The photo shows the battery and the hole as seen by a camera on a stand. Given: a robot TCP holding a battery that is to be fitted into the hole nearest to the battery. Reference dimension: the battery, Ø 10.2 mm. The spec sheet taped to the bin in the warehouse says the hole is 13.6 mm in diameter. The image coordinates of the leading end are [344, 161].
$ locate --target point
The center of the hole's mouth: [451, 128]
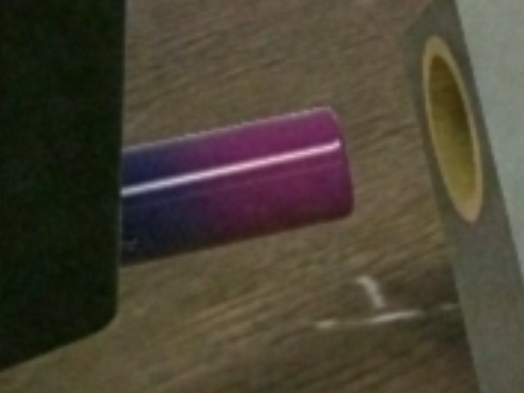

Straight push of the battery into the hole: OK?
No. Shift the battery 3 mm towards the camera. Then slide it straight in.
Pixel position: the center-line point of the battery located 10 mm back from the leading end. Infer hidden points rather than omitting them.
[234, 185]
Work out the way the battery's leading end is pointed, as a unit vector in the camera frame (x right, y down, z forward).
[0.95, -0.18, 0.25]
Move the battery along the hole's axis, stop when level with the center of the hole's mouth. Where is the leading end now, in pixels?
[446, 138]
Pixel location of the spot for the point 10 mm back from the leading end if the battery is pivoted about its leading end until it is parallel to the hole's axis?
[234, 185]
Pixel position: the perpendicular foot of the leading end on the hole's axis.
[347, 151]
